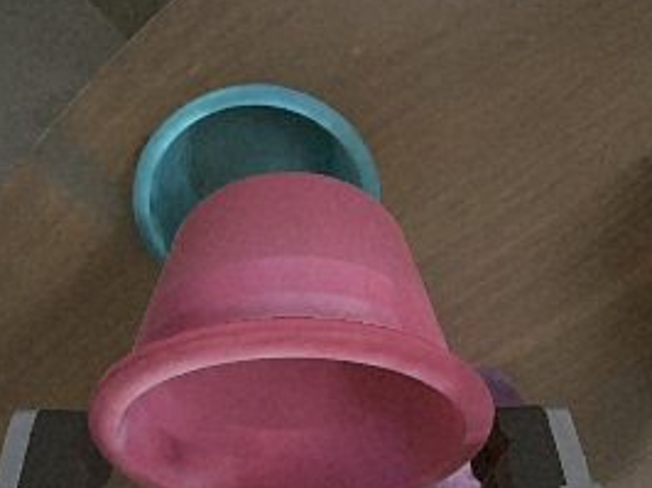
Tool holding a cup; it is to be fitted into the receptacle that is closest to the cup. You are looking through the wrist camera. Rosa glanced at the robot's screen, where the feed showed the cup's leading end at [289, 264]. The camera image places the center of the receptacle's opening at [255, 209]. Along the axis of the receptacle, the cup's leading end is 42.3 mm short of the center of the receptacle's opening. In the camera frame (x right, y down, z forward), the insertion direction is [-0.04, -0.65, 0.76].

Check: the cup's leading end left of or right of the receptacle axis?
right
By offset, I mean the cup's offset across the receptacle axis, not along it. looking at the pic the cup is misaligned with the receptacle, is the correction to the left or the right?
to the left
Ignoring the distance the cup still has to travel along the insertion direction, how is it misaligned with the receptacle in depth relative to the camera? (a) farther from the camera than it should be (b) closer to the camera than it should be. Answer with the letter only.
b
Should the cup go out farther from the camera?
Yes
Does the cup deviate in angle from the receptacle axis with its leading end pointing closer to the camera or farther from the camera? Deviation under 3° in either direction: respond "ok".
closer
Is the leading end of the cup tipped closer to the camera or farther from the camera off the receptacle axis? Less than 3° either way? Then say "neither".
closer
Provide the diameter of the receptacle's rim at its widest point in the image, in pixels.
214 px
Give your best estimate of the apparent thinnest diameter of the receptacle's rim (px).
190 px
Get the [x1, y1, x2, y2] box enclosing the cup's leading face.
[172, 168, 405, 334]
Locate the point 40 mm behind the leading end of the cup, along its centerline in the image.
[290, 424]
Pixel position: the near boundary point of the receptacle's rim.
[258, 104]
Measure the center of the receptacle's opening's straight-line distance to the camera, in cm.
16.0 cm
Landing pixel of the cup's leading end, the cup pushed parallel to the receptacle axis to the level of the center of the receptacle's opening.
[287, 187]
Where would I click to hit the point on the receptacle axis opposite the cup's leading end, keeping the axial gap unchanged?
[247, 290]
